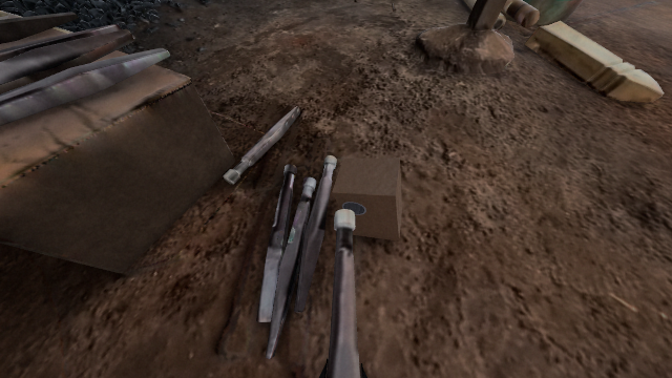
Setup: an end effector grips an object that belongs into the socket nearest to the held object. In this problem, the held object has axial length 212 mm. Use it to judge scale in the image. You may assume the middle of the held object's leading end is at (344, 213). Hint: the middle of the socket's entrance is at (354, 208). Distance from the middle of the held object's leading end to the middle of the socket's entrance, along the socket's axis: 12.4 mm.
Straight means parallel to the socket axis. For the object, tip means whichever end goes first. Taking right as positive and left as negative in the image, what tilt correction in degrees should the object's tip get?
12°

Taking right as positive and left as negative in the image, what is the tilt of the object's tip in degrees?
-12°

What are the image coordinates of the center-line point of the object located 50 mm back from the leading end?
(344, 263)

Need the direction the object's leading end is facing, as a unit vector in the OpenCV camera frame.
[0.04, -0.76, 0.65]

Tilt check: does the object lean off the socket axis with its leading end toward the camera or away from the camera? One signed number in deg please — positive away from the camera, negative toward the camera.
7

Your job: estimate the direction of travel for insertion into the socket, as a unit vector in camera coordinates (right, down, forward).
[0.26, -0.79, 0.55]

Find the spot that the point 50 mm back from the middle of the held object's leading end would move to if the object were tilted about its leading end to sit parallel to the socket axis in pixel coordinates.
(331, 263)

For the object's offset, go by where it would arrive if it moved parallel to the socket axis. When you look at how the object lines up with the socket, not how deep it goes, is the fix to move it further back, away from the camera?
Yes

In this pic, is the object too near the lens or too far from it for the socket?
Too near

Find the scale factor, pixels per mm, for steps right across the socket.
1.0

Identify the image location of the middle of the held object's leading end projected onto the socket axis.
(351, 218)

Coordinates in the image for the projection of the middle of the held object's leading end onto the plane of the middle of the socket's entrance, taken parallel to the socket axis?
(347, 203)
